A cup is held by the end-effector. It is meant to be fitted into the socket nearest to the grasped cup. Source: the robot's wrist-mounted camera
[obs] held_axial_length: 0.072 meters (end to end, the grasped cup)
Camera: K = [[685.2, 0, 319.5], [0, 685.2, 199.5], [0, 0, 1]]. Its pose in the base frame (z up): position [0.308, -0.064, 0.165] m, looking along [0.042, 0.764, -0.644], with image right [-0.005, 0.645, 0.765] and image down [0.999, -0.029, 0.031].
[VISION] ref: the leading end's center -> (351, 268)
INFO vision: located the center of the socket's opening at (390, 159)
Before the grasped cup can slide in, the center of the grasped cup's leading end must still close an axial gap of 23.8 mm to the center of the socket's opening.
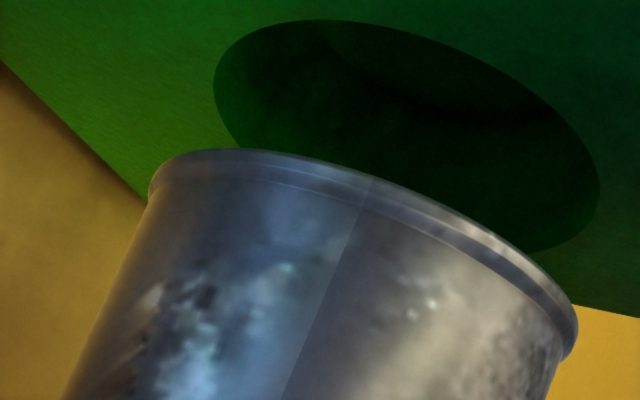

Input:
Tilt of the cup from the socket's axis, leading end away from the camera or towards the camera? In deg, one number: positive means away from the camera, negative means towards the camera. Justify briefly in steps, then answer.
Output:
If it were straight, the cup would be seen about 70° from end-on
It's seen about 70° from end-on
Its back end leans 70 - 70 = 0°
=> 0

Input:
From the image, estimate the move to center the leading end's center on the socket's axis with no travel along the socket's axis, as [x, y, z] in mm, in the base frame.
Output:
[2.2, 3.1, -4.4]

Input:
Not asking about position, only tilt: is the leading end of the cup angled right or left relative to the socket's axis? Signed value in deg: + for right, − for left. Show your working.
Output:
Leading end at (351, 268)
20 mm back along its center line: (303, 392)
If it were straight, that would be at (301, 391)
The difference has a component of 2.3 px right
At about 7.04 px/mm, that's 2.3 / 7.04 = 0.3 mm
Its back end leans asin(0.3 / 20) = 1° that way, so its leading end points left
=> -1

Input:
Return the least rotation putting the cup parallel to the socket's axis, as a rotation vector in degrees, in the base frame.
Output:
[0, 0, -1]

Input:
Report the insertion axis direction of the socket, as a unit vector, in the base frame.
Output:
[-0.81, 0.58, 0.00]

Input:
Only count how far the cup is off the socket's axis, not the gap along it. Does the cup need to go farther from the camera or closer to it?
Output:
Farther from the camera, by 5.8 mm.
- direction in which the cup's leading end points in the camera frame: [0.36, -0.84, 0.41]
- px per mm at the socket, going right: 5.7
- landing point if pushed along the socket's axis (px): (402, 145)
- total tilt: 1°
